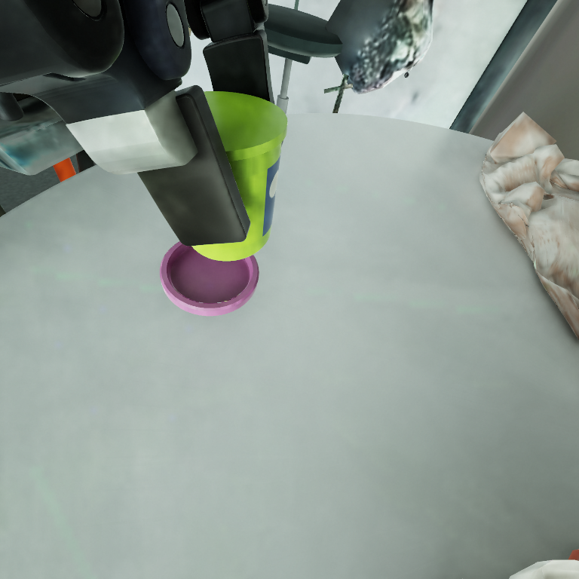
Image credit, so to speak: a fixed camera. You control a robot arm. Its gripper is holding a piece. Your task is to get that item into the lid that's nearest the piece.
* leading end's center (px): (230, 232)
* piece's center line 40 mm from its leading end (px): (218, 135)
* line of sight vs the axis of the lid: 41°
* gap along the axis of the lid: 23.7 mm
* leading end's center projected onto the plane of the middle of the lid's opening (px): (229, 267)
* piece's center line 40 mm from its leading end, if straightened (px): (232, 139)
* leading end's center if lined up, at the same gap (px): (208, 231)
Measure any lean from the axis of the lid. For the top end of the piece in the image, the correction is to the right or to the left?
right
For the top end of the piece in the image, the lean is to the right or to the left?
left
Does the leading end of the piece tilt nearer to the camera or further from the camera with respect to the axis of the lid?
nearer
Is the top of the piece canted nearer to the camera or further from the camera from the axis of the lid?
further
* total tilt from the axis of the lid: 7°
